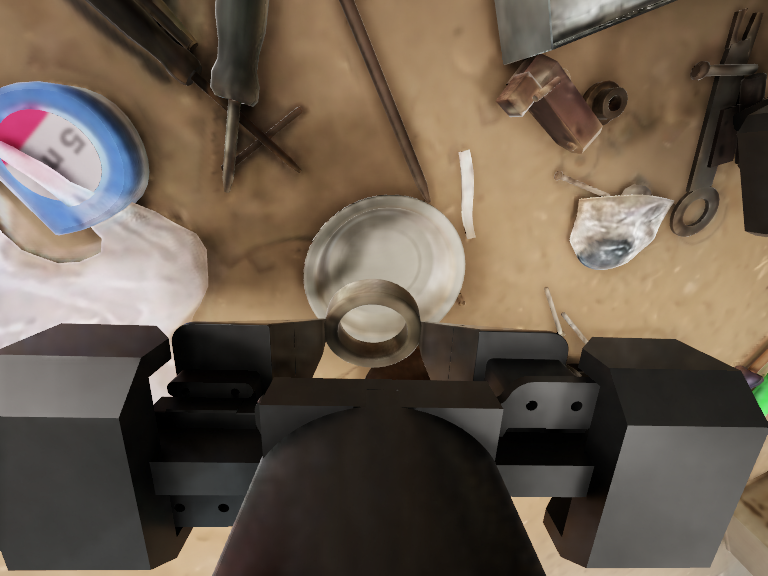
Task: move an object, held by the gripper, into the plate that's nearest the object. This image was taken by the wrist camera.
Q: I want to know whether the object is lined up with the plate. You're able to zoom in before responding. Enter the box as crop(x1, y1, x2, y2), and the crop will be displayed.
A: crop(170, 50, 530, 410)
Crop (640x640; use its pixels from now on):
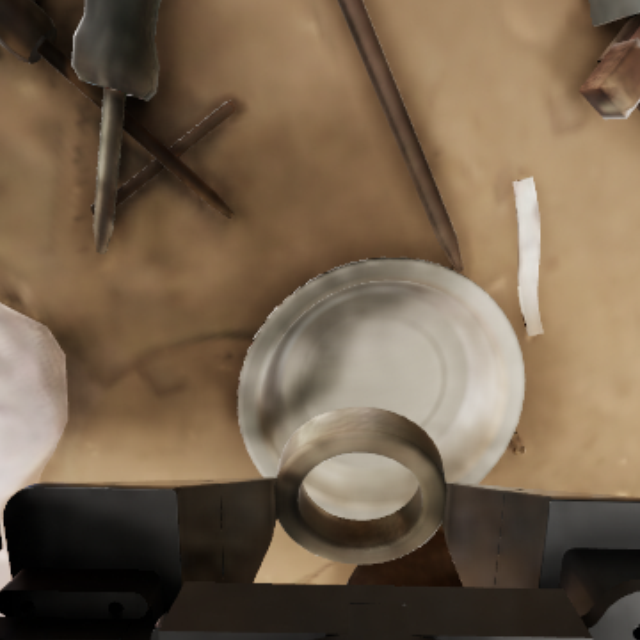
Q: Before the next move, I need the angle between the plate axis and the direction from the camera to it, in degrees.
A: 27°
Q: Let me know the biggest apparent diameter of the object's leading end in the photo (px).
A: 163 px
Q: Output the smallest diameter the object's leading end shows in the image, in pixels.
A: 128 px
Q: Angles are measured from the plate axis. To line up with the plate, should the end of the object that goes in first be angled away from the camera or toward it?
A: away
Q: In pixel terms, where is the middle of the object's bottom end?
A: (361, 474)
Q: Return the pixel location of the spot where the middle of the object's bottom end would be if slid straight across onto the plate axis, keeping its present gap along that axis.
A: (411, 458)
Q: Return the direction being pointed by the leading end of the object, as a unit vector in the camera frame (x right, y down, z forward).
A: [-0.02, -0.55, 0.83]
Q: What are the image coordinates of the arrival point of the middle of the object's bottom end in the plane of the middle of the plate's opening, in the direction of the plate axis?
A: (344, 420)
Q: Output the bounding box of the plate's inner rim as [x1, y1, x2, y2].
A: [248, 269, 516, 519]
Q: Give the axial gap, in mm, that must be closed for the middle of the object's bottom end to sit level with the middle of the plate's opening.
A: 38 mm
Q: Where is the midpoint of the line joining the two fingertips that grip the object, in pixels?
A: (364, 492)
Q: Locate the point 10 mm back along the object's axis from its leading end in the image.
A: (360, 496)
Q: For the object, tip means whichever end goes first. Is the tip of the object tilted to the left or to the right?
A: The tip is tilted to the right.
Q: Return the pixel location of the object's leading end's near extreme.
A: (332, 408)
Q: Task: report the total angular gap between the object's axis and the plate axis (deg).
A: 12°
